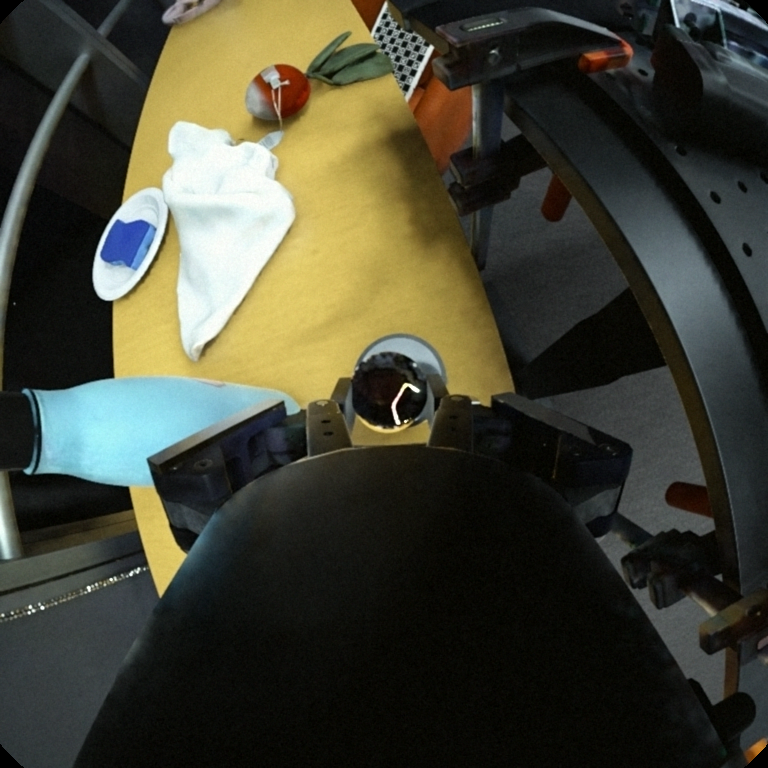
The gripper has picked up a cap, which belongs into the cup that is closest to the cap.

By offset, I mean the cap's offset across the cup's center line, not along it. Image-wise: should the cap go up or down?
Up
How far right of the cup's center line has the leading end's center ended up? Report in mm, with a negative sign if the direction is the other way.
-3
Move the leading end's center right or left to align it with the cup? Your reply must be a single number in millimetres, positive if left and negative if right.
-3
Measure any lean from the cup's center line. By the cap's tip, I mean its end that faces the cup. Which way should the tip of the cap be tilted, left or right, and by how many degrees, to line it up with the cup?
Right, 14 degrees
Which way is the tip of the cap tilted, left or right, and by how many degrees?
Left, 14 degrees
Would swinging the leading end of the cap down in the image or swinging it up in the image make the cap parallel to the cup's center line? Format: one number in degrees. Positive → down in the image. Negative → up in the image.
-5
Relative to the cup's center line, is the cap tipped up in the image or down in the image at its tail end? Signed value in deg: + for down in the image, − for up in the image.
-5
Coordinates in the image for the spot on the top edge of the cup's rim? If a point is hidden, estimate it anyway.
(398, 338)
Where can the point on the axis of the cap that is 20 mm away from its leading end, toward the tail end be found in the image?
(388, 393)
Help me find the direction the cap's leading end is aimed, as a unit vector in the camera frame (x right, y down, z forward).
[-0.02, 0.17, 0.99]
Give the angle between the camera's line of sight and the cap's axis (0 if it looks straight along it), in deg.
8
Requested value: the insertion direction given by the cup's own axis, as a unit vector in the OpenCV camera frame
[0.23, 0.09, 0.97]
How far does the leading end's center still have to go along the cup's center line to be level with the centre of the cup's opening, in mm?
Unclear when looking along the axis: about 9 to 32 mm. A look from the side would settle it.
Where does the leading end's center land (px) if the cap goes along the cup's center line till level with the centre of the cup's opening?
(394, 399)
